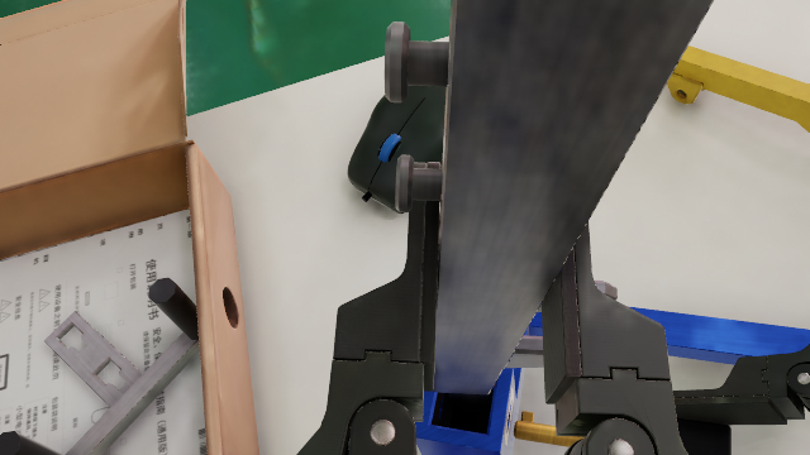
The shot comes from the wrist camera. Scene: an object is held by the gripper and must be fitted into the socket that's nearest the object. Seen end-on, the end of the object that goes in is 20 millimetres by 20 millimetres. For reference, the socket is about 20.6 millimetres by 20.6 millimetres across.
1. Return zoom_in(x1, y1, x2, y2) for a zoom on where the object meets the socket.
zoom_in(320, 175, 600, 455)
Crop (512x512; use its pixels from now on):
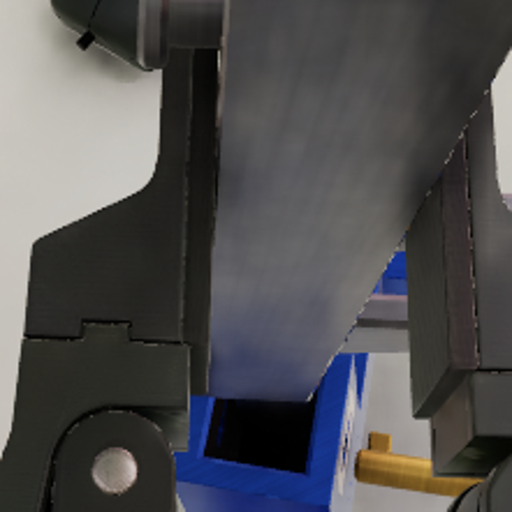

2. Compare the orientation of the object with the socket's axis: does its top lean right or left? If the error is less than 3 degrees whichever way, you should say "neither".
Right

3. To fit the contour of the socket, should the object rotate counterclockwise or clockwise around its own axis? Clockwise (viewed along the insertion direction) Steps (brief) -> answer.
Across its bottom, its midline runs from x=204, y=344 to x=311, y=349
Matched to the socket, that would run from x=205, y=336 to x=310, y=357
So it's rolled about 8° counterclockwise
So: Clockwise

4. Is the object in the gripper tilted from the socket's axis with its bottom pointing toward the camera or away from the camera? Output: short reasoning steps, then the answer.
Bottom at x=257, y=346
50 mm back along its center line: x=272, y=288
If it were straight, that would be at x=229, y=232
The difference has a component of 61.5 px toward the camera
At about 5.83 px/mm, that's 61.5 / 5.83 = 10.5 mm
Its top leans asin(10.5 / 50) = 12° that way, so its bottom points away from the camera
So: Away

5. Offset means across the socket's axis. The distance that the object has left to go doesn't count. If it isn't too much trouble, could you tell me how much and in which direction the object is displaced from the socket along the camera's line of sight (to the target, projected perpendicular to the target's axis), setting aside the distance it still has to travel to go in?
5.4 mm away from the camera

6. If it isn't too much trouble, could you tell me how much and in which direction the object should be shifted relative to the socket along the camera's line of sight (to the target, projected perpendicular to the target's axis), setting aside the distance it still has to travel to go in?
5.4 mm toward the camera
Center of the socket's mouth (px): x=262, y=414
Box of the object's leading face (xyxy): [202, 292, 311, 403]
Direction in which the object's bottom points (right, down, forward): [0.02, 0.35, 0.94]
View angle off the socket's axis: 19 degrees
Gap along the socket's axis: 21.9 mm
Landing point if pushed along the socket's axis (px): x=267, y=386
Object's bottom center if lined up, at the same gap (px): x=251, y=376
